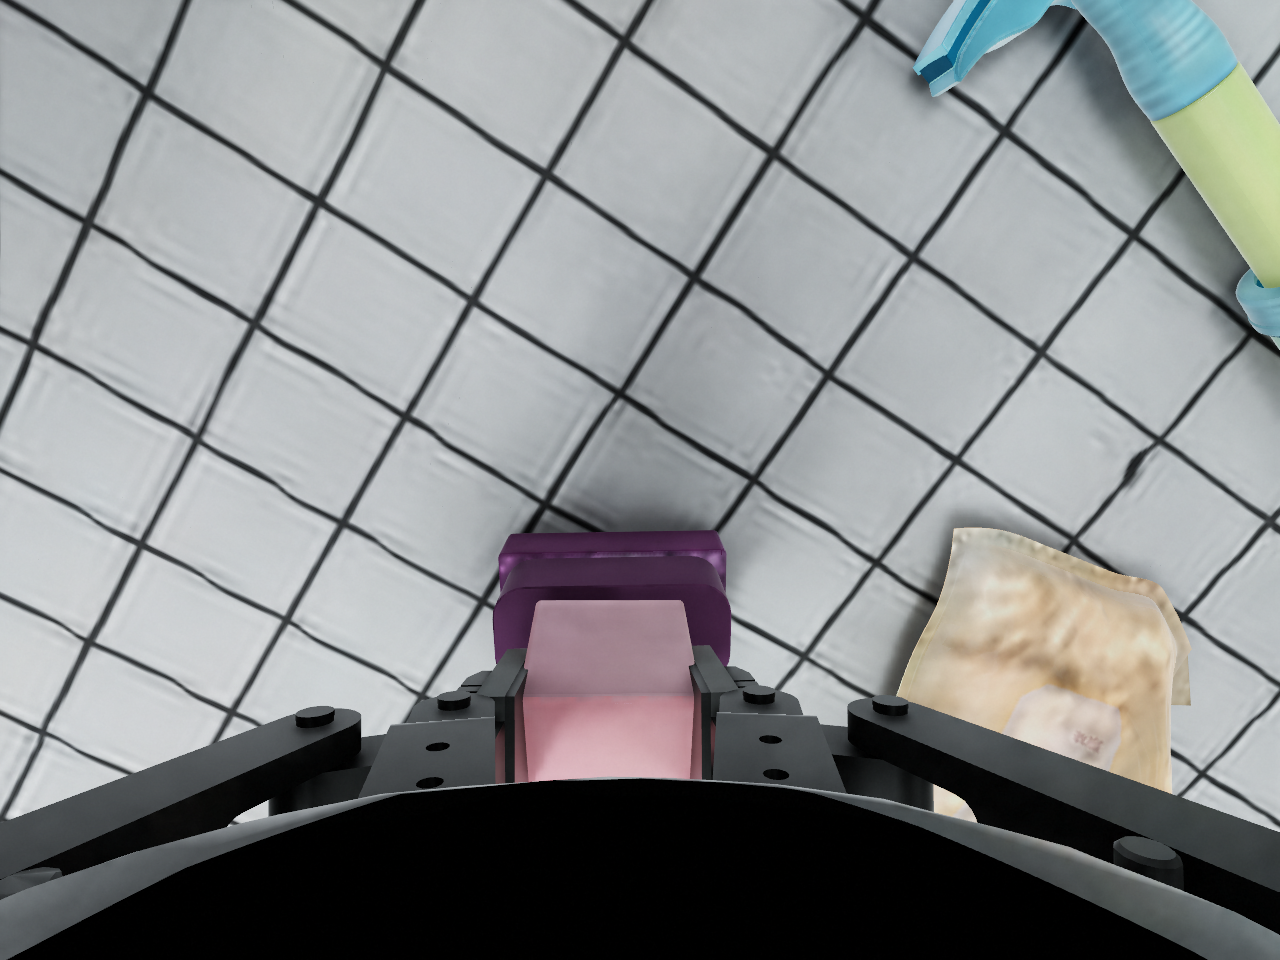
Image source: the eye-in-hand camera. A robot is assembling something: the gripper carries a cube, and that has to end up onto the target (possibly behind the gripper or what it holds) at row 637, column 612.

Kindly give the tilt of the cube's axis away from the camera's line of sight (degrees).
37°

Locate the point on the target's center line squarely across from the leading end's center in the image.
(611, 664)

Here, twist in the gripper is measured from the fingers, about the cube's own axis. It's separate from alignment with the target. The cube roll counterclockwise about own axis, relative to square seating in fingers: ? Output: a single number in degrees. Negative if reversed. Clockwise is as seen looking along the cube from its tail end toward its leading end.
-1

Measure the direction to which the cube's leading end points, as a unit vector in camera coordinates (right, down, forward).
[-0.04, -0.37, 0.93]

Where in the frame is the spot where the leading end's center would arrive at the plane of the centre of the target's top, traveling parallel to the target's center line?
(610, 631)

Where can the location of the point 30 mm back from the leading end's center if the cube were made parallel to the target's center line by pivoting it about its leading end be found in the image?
(607, 737)

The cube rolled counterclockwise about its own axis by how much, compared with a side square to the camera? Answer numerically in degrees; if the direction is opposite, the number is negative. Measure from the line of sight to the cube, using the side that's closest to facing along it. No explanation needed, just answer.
0

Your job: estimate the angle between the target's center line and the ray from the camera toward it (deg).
27°

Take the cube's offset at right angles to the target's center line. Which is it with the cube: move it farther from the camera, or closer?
Move it farther from the camera, 1.6 mm.

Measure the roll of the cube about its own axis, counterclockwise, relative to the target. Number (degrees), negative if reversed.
-1

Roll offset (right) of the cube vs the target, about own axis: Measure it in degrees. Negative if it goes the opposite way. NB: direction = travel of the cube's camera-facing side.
1

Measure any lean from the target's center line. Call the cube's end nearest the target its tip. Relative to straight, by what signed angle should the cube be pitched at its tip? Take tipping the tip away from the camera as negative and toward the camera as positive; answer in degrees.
-8°

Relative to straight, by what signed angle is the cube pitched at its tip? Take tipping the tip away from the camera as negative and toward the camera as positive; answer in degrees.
+8°

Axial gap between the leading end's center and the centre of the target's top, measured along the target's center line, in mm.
12.9 mm

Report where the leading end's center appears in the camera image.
(609, 657)

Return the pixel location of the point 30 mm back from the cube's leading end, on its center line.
(609, 756)
